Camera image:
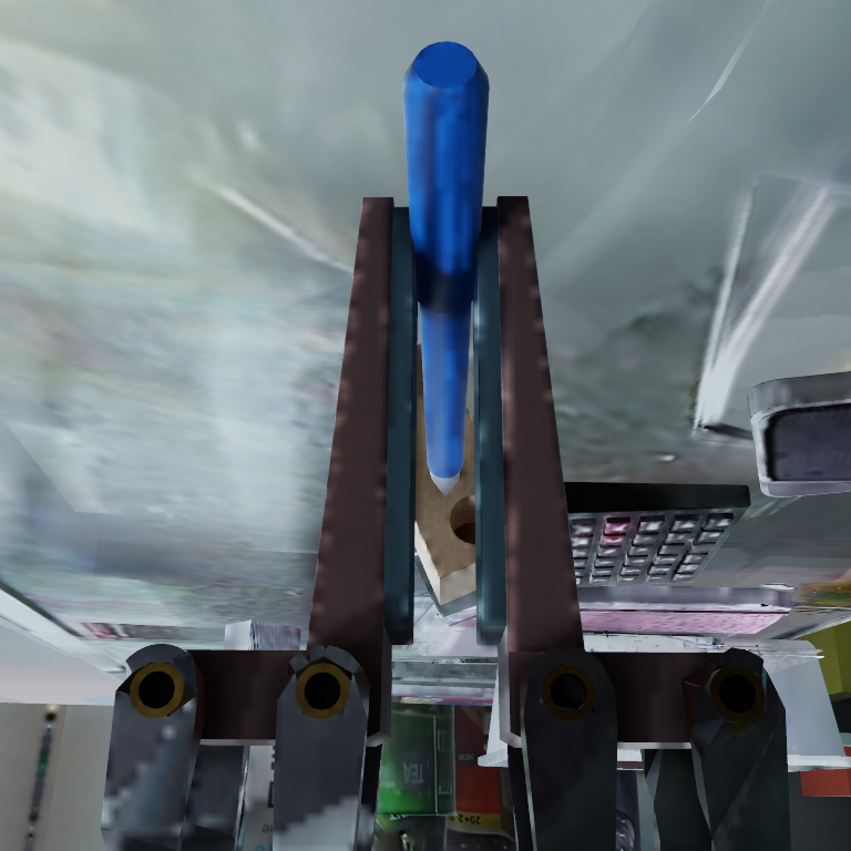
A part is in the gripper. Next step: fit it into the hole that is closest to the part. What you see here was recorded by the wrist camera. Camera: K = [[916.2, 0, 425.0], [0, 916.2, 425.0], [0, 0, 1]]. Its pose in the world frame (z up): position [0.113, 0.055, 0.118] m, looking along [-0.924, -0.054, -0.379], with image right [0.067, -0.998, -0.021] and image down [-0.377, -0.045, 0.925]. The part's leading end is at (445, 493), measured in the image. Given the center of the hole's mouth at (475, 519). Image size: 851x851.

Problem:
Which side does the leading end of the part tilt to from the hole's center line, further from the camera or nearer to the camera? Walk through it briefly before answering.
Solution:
If it were straight, the part would be seen about 18° from end-on
It's seen about 20° from end-on
Its tail end leans 20 - 18 = 2° further from the camera, so its leading end points nearer to the camera
So: Nearer
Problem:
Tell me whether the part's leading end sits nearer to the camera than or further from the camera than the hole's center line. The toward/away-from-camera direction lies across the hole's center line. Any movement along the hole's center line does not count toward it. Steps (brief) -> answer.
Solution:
Leading end at (445, 493), hole at (475, 519)
Gap along the axis ≈ 5.9 mm
Pushed straight in, it lands at (445, 501)
Its miss has a component of 16.9 px further from the camera
Scale that way ≈ 3.76 px/mm
Offset = 16.9 / 3.76 = 4.5 mm
So: Further
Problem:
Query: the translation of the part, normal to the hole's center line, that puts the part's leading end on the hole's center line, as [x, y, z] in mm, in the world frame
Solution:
[0.7, -7.6, 4.8]
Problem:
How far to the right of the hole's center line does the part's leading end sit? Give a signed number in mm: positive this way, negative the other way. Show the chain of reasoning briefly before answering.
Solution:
Leading end at (445, 493), hole at (475, 519)
Gap along the axis ≈ 5.9 mm
Pushed straight in, it lands at (445, 501)
Its miss has a component of 30.6 px to the left
Scale that way ≈ 3.92 px/mm
Offset = 30.6 / 3.92 = 7.8 mm
So: -7.8
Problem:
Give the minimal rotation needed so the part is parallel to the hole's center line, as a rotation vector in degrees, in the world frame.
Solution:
[0, -2, 0]
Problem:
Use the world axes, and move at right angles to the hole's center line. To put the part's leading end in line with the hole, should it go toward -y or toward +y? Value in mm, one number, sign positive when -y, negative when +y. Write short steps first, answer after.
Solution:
Move to the right ≈ 7.8 mm, along [0.09, -1.00, 0.04]
Move further from the camera ≈ -4.5 mm, along [0.00, -0.04, -1.00]
y: 7.8 × -1.0 + -4.5 × -0.04 = -7.6 mm
So: 7.6
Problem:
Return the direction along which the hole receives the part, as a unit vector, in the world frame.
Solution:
[-1.00, -0.09, 0.00]
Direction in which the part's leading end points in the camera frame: [0.02, 0.41, 0.91]
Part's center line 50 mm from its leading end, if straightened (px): (444, 416)
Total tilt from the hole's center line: 2 deg
